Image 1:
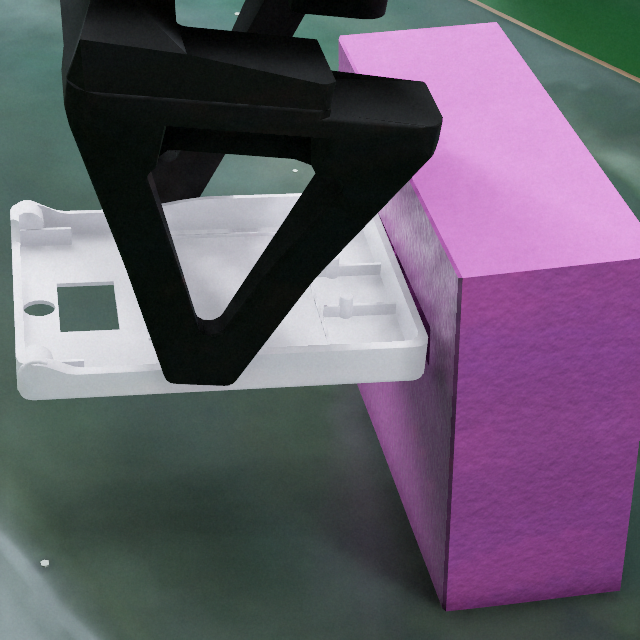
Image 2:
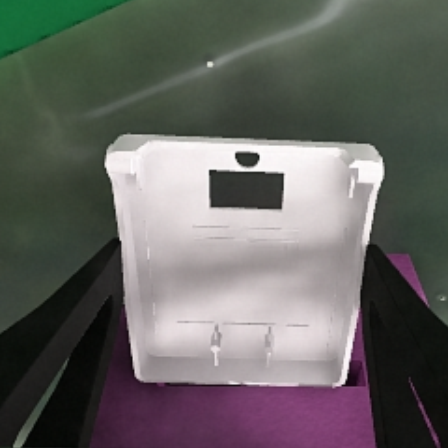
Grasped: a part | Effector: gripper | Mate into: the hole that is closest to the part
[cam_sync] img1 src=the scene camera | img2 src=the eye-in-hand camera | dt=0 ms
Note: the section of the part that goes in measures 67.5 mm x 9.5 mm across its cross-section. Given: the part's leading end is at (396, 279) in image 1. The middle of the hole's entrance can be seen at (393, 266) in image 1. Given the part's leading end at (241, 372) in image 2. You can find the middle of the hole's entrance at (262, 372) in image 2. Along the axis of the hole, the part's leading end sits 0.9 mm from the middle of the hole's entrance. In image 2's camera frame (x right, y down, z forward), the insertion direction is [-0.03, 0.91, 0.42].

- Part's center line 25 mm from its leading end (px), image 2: (242, 320)
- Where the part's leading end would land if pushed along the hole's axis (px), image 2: (241, 374)

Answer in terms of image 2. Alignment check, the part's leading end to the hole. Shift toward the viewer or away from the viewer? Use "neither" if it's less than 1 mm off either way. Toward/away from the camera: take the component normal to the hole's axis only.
neither

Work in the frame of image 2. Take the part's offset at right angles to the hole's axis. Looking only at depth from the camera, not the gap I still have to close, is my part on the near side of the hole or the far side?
It's on the near side.

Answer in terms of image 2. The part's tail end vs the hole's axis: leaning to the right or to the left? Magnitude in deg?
1 degree right

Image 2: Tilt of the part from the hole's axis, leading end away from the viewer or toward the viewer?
Away

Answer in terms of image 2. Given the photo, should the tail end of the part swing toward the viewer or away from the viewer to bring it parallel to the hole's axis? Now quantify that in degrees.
4 degrees away

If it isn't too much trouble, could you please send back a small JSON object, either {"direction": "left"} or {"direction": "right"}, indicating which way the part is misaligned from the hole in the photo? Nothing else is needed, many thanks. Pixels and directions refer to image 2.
{"direction": "left"}

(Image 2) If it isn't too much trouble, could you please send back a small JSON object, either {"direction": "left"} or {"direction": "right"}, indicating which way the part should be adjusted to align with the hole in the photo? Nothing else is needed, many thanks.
{"direction": "right"}
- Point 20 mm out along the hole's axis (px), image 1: (310, 275)
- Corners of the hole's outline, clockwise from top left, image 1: (362, 178), (430, 328), (429, 366), (362, 214)
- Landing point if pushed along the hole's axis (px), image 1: (400, 278)
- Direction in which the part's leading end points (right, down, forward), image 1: [0.98, -0.04, 0.18]
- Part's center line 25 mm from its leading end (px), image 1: (289, 283)
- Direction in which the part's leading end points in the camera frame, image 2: [-0.05, 0.87, 0.48]
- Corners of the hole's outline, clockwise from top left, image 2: (162, 358), (361, 360), (366, 386), (156, 385)

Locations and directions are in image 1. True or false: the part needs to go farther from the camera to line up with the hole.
True

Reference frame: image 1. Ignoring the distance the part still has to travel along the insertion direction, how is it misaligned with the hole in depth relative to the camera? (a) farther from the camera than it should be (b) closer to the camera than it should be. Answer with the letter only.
b
